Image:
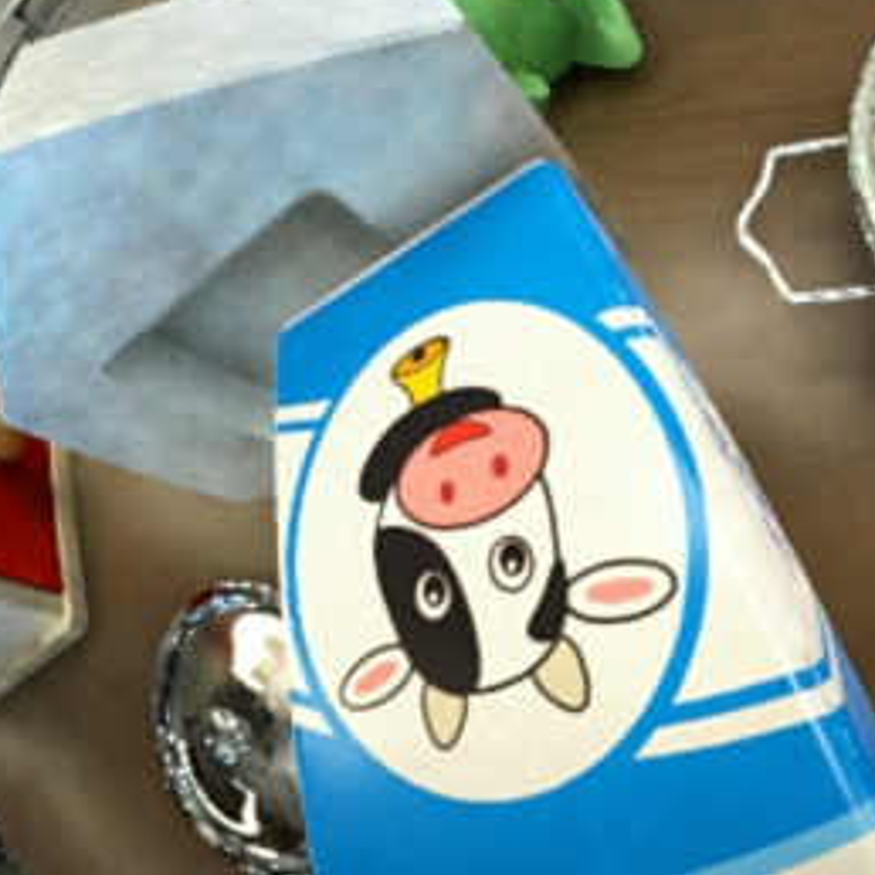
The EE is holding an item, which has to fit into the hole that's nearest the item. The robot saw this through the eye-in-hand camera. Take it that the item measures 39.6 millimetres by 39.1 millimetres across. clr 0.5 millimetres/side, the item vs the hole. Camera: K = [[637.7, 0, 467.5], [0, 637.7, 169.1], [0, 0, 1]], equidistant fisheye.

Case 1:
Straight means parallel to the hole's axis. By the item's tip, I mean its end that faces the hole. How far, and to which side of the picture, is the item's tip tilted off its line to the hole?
7.0° to the right
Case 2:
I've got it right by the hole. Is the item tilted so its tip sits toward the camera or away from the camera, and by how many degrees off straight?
Tip away from the camera, 7.4°
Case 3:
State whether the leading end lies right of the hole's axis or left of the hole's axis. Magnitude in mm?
right, 23 mm
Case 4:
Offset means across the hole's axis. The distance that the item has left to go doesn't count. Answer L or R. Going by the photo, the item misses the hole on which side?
R
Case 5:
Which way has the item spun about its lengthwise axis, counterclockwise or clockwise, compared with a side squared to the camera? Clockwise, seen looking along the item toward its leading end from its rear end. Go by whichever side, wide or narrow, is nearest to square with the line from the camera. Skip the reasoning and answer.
counterclockwise
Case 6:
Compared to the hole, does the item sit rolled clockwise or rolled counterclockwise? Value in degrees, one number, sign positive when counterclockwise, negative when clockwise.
-1.4
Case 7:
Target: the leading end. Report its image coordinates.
[485, 326]
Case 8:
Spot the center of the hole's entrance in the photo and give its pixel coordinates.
[307, 353]
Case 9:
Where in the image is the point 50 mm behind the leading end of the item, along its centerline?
[611, 717]
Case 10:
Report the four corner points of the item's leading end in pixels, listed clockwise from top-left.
[271, 324], [542, 145], [663, 319], [447, 443]
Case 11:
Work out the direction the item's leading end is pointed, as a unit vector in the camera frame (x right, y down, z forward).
[-0.20, -0.54, 0.82]
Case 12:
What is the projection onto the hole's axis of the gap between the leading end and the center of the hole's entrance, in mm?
4 mm
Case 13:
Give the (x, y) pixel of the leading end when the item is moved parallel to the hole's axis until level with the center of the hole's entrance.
[474, 302]
